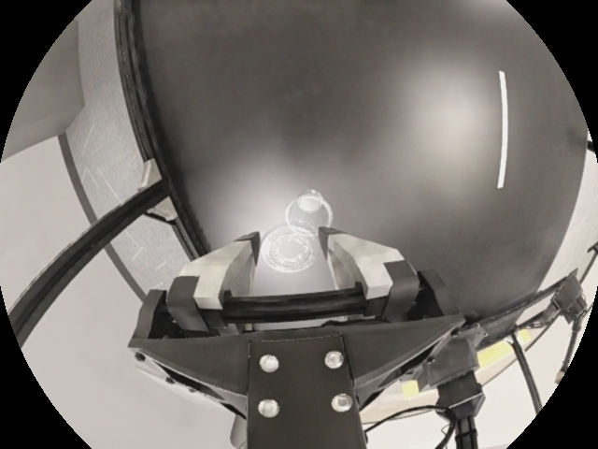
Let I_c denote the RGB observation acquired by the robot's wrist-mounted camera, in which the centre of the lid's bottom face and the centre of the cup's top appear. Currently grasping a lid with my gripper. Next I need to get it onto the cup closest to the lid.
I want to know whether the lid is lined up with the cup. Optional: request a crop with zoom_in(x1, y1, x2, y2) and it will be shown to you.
zoom_in(230, 140, 370, 280)
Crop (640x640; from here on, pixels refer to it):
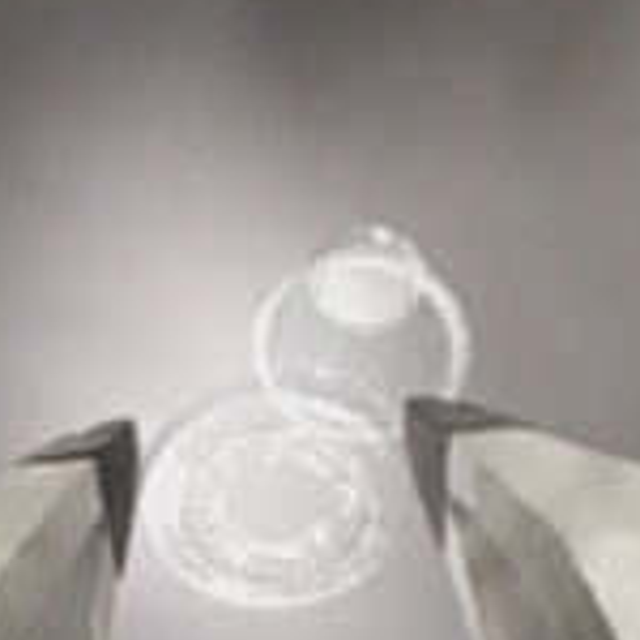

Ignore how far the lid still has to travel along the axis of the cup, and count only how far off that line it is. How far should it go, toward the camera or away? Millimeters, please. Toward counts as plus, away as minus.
+6 mm

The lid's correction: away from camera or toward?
Toward the camera.

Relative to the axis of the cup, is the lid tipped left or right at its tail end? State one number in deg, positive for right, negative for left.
+9

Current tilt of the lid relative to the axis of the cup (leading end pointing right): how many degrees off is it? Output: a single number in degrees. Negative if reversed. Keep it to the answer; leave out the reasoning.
-9

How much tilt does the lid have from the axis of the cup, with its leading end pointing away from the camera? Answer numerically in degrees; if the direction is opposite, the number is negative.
+2
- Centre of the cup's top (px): (359, 353)
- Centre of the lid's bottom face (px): (274, 484)
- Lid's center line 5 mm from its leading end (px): (275, 502)
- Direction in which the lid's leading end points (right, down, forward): [-0.08, -0.50, 0.86]
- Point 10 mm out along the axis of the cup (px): (357, 379)
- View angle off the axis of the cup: 29°
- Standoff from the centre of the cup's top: 39 mm
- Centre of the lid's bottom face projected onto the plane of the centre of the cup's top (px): (297, 370)
